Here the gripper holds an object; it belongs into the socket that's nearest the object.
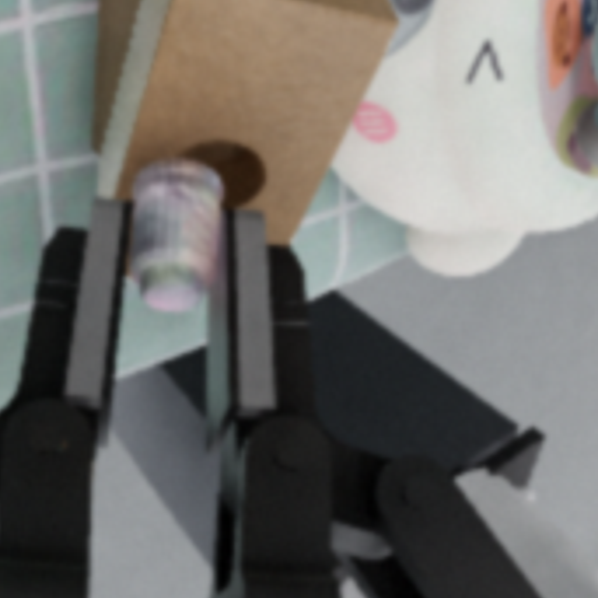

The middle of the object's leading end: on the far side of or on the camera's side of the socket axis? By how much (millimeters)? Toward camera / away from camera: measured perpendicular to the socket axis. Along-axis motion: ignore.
camera's side, 1.6 mm

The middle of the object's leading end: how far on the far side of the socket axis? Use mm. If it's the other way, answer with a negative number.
-1.6

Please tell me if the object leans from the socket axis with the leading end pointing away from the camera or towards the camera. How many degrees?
towards, 4°

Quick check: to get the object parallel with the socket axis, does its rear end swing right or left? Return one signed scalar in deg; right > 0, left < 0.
4

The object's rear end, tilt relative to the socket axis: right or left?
left

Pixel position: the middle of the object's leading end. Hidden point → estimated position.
[178, 185]

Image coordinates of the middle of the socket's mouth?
[216, 178]

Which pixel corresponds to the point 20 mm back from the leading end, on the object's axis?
[172, 276]

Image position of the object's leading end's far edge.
[180, 213]

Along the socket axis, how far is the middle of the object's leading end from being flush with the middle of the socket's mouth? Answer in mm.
3.1 mm

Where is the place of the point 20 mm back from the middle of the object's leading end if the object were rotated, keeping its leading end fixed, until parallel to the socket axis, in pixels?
[181, 270]

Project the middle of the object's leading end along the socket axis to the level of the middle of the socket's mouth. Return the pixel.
[177, 174]

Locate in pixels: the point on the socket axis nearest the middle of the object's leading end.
[217, 189]
